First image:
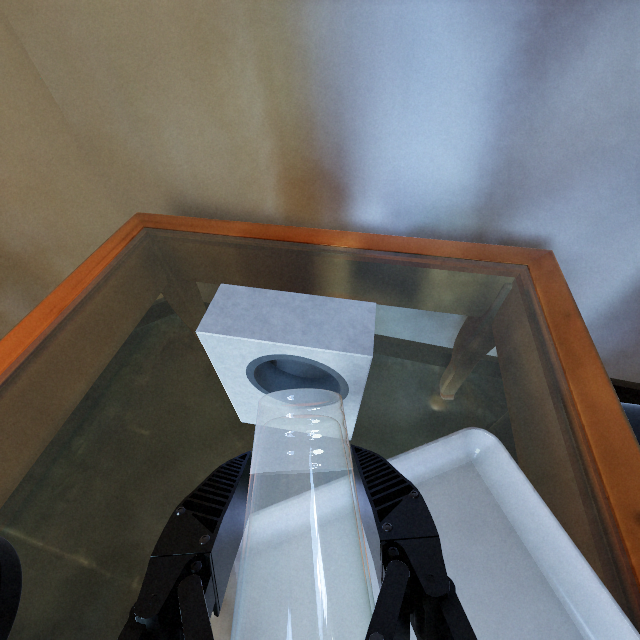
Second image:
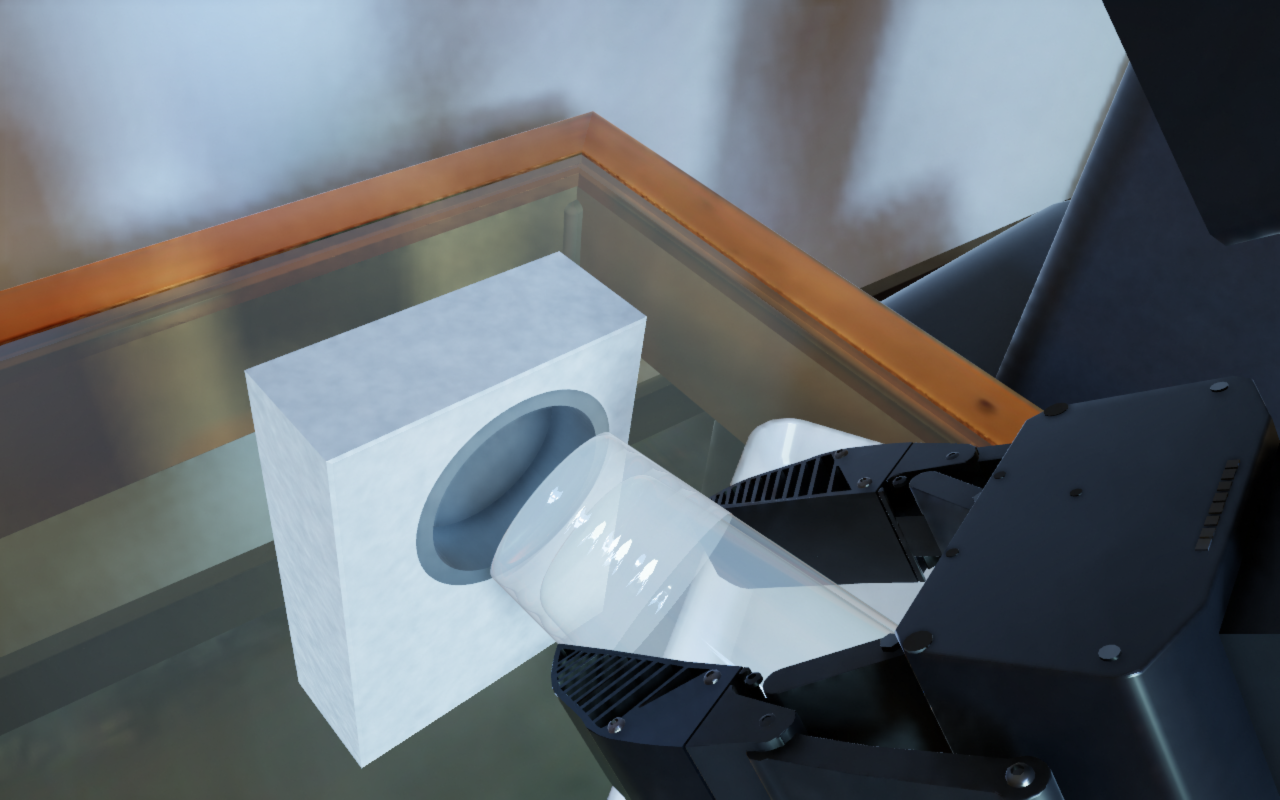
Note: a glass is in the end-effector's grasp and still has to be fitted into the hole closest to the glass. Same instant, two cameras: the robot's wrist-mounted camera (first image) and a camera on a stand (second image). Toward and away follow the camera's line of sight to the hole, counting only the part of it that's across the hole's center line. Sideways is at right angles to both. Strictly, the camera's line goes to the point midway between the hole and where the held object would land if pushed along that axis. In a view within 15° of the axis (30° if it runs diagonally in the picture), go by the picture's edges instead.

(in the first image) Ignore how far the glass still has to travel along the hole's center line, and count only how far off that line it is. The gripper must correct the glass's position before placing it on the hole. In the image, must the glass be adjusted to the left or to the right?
To the left
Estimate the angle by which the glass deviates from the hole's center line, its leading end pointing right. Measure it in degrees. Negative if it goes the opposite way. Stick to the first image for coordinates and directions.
-14
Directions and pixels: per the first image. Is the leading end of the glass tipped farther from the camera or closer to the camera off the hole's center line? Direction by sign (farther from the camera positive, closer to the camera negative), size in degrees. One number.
-10
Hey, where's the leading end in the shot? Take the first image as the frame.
(300, 398)
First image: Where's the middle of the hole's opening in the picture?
(296, 383)
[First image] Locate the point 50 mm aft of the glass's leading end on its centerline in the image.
(302, 494)
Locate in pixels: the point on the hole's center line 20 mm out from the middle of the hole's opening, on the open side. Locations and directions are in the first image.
(289, 414)
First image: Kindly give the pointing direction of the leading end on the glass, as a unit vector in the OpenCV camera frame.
[-0.05, -0.88, 0.46]
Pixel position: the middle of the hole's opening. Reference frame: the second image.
(518, 490)
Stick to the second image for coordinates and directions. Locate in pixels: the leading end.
(551, 503)
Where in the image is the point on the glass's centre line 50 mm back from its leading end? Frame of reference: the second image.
(698, 625)
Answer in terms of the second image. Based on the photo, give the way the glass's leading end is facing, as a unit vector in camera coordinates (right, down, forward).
[-0.77, -0.59, 0.23]
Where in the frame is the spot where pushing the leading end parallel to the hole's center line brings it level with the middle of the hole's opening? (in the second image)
(531, 484)
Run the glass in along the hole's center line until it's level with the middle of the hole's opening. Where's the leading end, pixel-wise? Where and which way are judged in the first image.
(303, 385)
